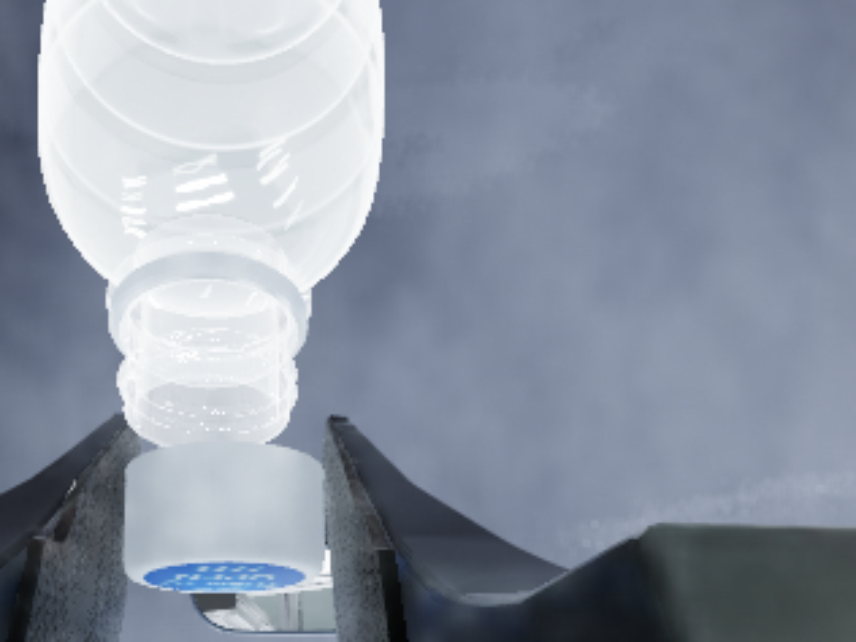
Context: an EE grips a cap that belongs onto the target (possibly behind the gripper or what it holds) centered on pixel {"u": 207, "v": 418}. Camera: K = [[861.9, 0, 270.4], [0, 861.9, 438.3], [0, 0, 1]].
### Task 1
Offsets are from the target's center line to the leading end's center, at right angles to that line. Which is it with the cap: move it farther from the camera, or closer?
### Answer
Move it closer to the camera, 9.1 mm.

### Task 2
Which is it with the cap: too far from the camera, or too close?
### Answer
Too far from the camera, 9.1 mm.

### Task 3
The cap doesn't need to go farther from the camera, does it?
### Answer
No, it doesn't.

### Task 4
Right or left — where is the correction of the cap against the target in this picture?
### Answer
Left

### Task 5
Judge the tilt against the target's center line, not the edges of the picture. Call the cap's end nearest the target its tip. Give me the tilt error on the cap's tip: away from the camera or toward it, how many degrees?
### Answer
Toward the camera, 8°
